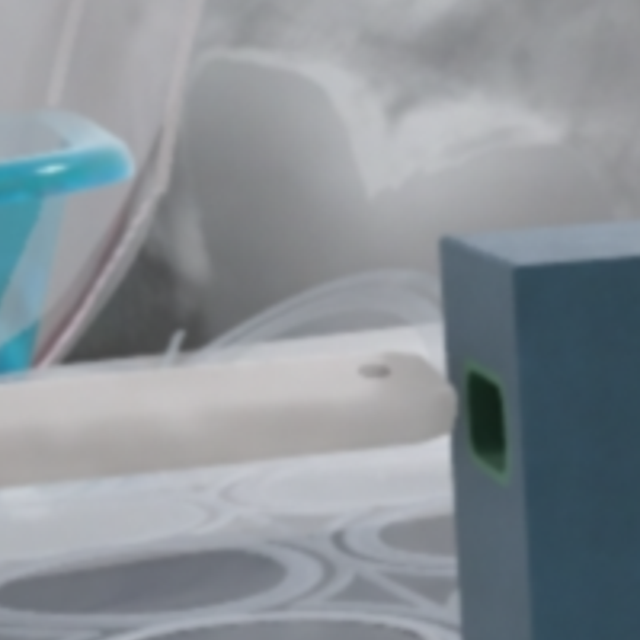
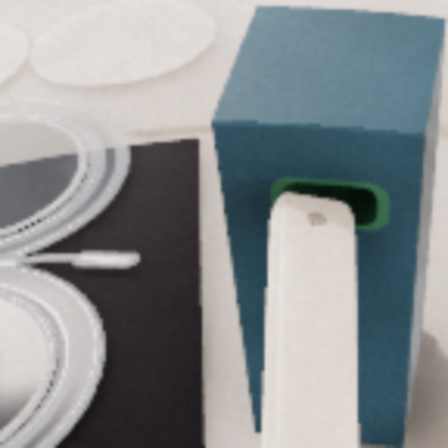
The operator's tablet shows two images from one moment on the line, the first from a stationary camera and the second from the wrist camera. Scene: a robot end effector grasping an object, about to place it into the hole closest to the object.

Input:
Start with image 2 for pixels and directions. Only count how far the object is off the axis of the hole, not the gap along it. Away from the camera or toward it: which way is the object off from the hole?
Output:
toward
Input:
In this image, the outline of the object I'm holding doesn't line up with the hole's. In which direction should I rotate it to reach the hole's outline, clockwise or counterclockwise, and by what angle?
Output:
Counterclockwise, 15°.
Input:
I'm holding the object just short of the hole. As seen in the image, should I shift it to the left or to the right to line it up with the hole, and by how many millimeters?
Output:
To the right, 2.5 mm
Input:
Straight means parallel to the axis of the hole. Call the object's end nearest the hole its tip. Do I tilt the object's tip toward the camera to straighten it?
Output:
Yes.
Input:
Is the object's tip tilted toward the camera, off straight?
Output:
No.
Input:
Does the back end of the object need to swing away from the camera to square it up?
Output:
Yes
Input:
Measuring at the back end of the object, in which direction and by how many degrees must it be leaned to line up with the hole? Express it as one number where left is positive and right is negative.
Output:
+8°
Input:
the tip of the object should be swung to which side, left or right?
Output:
right
